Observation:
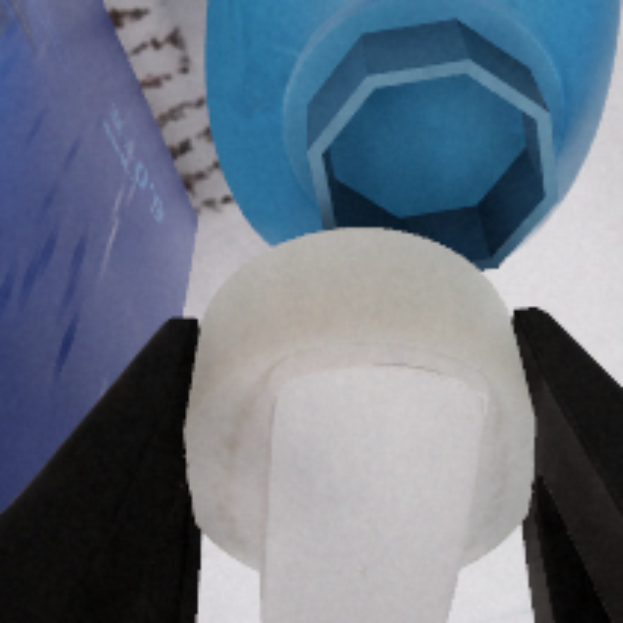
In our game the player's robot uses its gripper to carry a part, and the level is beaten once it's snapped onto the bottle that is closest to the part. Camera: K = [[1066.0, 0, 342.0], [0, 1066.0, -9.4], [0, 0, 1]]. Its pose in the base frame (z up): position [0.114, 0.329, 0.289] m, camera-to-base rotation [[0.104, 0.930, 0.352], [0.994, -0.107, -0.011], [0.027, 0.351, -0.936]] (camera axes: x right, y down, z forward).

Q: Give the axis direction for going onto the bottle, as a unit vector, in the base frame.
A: [0.00, 0.00, -1.00]
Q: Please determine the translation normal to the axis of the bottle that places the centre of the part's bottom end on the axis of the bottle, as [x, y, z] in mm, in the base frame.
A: [-13.8, 10.0, 0.0]
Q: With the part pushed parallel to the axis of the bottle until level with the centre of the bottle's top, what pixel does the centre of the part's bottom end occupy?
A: [352, 297]
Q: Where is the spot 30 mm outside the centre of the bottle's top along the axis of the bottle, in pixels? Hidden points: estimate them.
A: [478, 378]
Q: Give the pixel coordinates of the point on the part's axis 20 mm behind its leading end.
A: [363, 534]
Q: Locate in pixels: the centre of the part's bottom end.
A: [355, 353]
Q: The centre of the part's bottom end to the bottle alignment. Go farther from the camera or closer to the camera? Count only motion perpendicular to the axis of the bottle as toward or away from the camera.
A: Closer
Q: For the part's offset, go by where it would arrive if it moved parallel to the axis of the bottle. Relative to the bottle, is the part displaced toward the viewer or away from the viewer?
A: Away from the viewer
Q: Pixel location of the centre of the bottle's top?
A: [435, 176]
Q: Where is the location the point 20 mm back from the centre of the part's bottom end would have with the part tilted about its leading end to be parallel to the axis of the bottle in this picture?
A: [365, 517]
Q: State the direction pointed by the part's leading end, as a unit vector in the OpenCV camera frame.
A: [-0.02, -0.44, 0.90]
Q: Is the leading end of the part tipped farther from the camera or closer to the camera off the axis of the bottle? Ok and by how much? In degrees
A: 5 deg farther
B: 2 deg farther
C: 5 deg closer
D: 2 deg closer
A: C
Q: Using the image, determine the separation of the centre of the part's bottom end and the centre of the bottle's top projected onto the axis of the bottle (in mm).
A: 9.0 mm
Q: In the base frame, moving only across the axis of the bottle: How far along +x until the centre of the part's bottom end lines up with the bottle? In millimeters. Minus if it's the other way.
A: -13.8
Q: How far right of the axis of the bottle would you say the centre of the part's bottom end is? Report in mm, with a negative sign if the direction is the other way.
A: -10.2
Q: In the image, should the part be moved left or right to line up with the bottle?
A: Right
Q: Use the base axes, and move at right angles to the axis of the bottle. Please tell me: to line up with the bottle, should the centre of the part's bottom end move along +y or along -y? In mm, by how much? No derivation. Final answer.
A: +y, 10.0 mm
